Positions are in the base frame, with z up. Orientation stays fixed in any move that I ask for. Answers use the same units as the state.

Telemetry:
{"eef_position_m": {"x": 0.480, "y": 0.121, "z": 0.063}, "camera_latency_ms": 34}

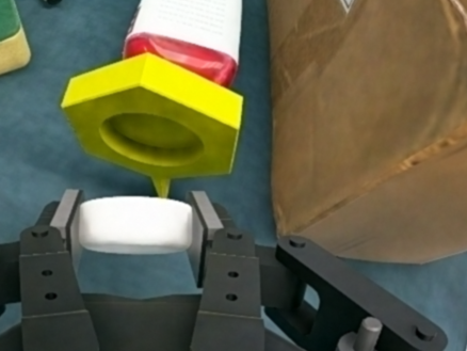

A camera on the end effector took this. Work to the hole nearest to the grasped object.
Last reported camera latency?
34 ms

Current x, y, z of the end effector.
{"x": 0.480, "y": 0.121, "z": 0.063}

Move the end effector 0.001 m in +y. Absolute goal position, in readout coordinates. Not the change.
{"x": 0.480, "y": 0.122, "z": 0.063}
